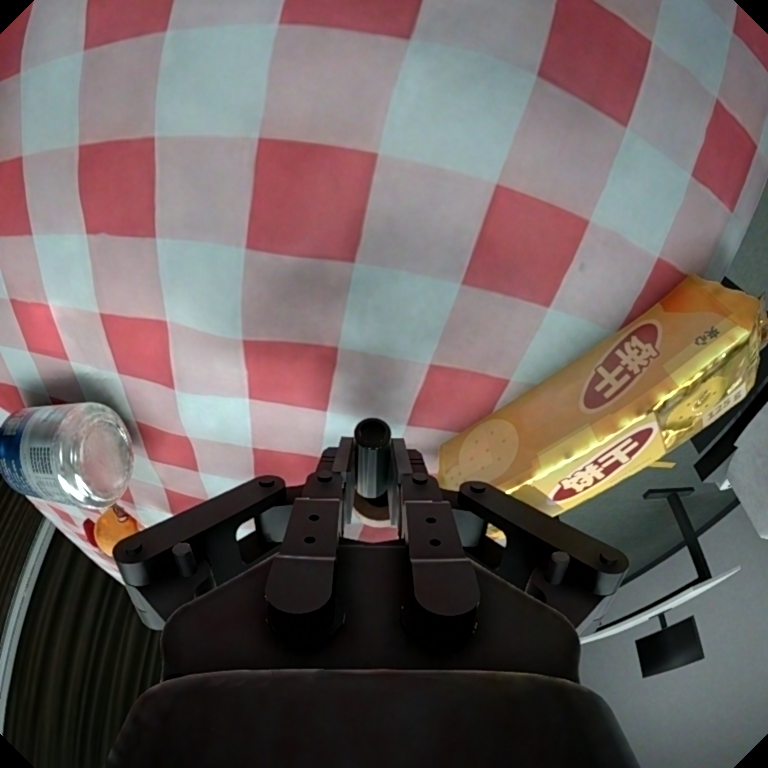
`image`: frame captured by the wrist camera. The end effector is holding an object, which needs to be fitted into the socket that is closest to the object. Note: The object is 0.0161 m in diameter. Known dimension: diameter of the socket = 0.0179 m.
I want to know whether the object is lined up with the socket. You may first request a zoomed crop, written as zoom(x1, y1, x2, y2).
zoom(320, 430, 440, 550)
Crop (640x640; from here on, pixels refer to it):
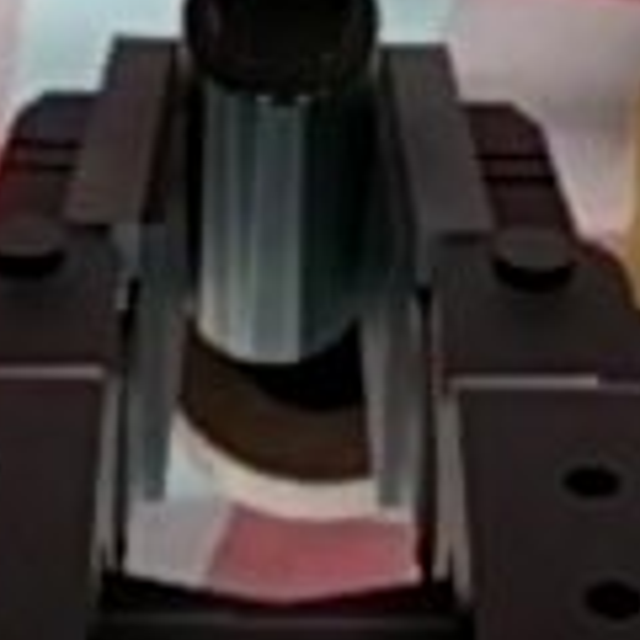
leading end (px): (273, 280)
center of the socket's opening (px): (321, 320)
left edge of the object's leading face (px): (181, 273)
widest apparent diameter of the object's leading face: 184 px
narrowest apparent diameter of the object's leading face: 164 px
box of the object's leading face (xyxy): [181, 200, 365, 364]
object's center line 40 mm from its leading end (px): (280, 38)
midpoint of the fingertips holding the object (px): (277, 182)
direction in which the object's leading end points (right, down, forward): [-0.04, 0.66, 0.75]
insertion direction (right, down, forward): [-0.04, 0.54, 0.84]
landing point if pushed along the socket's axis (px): (271, 326)
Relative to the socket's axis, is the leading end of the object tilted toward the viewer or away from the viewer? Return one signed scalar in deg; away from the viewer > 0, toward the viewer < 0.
-8
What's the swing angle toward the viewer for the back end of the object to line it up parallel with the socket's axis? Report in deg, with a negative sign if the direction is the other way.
8
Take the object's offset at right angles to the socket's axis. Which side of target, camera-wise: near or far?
Near.
